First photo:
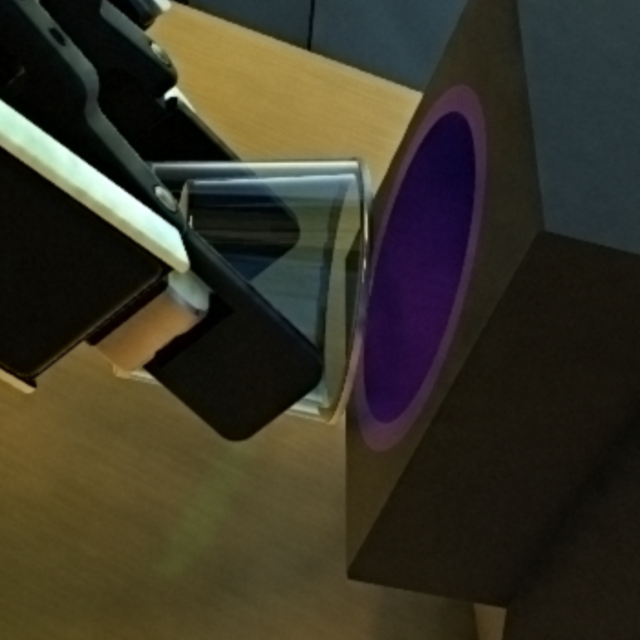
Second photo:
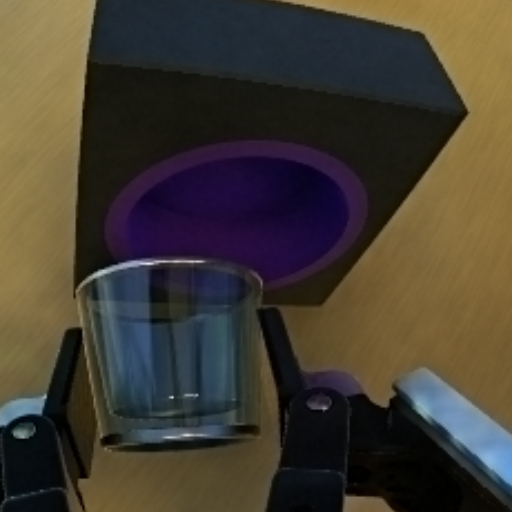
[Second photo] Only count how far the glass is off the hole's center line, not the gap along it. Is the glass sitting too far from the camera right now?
Yes
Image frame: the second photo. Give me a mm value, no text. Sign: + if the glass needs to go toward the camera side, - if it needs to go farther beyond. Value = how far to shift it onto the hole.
18.1
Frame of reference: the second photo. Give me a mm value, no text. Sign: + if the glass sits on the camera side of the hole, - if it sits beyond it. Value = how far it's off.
-18.1
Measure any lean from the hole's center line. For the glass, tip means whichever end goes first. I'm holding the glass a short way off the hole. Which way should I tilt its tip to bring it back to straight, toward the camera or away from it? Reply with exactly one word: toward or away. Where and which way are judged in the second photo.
away
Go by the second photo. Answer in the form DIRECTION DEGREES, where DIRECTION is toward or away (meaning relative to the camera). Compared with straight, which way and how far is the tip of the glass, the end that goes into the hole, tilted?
toward 8
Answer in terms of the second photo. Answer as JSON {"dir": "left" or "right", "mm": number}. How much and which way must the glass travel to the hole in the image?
{"dir": "right", "mm": 18.8}
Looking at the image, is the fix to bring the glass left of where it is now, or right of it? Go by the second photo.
The fix is to bring it right.
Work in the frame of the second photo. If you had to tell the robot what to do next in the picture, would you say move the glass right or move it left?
I'd say move it right.
